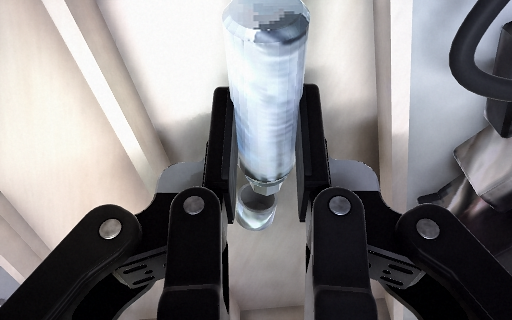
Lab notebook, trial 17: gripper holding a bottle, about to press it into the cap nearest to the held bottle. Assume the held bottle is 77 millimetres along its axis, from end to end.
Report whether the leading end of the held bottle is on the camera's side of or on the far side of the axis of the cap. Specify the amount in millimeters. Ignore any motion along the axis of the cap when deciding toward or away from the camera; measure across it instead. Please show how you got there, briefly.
Leading end at (266, 181), cap at (257, 197)
Gap along the axis ≈ 13.4 mm
Pushed straight in, it lands at (261, 203)
Its miss has a component of 5.2 px towards the camera
Scale that way ≈ 1.75 px/mm
Offset = 5.2 / 1.75 = 3.0 mm
Answer: Camera's side, 3.0 mm
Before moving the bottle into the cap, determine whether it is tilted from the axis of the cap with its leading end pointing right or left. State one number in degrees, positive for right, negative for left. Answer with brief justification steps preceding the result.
Leading end at (266, 181)
50 mm back along its center line: (266, 90)
If it were straight, that would be at (289, 71)
The difference has a component of 19.2 px left
At about 3.27 px/mm, that's 19.2 / 3.27 = 5.9 mm
Its tail end leans asin(5.9 / 50) = 7° that way, so its leading end points right
Answer: +7
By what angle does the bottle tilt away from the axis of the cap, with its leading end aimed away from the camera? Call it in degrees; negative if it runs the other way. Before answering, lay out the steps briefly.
Leading end at (266, 181)
50 mm back along its center line: (266, 90)
If it were straight, that would be at (289, 71)
The difference has a component of 18.2 px towards the camera
At about 1.69 px/mm, that's 18.2 / 1.69 = 10.8 mm
Its tail end leans asin(10.8 / 50) = 12° that way, so its leading end points away from the camera
Answer: +12
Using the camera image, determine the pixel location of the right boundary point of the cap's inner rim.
(274, 200)
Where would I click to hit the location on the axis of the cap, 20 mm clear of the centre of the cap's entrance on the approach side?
(264, 163)
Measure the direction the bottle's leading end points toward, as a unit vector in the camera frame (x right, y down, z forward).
[0.02, 0.59, 0.81]
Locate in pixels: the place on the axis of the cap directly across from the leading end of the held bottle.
(262, 175)
